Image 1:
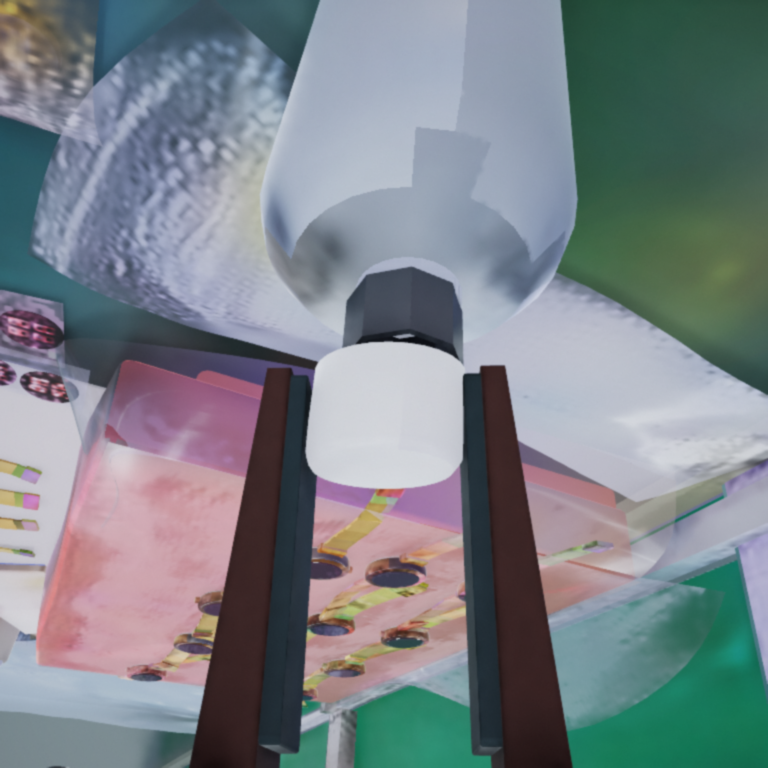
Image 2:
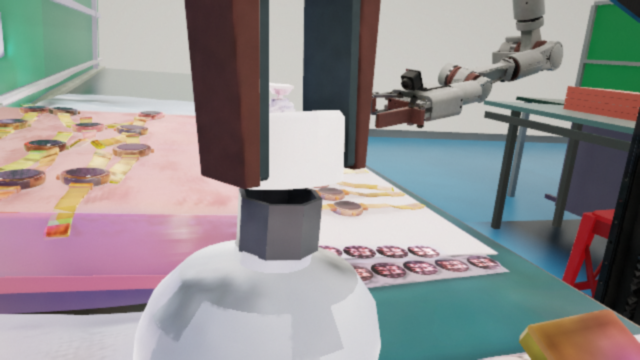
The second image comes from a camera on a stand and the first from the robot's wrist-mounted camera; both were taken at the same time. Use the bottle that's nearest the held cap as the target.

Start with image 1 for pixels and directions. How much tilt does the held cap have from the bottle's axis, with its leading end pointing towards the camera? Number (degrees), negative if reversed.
11

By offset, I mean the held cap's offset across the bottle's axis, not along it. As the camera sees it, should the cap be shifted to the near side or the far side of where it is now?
the far side

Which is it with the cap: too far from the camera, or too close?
Too close to the camera, 2.1 mm.

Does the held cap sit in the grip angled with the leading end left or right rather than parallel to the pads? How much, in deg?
right, 1 degree

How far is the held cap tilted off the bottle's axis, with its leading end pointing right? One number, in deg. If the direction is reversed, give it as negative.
-1

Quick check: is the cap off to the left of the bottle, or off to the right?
It's off to the left.

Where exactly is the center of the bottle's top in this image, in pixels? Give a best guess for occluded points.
(403, 366)

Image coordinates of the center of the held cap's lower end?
(390, 374)

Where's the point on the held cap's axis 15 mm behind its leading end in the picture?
(388, 451)

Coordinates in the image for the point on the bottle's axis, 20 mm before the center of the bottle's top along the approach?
(400, 458)

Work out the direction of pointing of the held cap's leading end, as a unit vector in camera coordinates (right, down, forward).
[0.02, -0.92, 0.39]

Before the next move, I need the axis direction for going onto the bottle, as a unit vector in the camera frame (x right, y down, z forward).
[0.04, -0.83, 0.56]

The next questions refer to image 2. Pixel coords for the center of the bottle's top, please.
(280, 193)

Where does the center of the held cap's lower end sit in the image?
(292, 182)

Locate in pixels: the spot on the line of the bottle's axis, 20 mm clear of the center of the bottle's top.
(285, 121)

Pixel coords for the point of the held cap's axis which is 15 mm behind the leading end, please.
(289, 127)

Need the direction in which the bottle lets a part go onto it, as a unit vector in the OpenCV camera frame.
[-0.09, 0.97, 0.24]

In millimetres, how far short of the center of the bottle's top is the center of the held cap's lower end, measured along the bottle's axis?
3.5 mm

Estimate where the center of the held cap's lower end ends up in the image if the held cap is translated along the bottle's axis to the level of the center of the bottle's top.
(291, 194)

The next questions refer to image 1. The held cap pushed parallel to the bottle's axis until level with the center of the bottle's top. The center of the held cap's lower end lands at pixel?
(390, 359)

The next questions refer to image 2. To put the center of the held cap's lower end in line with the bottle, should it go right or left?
left

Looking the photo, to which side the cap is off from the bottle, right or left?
Right

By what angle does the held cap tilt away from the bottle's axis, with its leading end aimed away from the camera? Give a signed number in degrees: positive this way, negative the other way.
-8

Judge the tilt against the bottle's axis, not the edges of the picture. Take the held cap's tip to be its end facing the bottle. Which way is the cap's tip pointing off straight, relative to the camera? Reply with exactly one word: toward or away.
toward
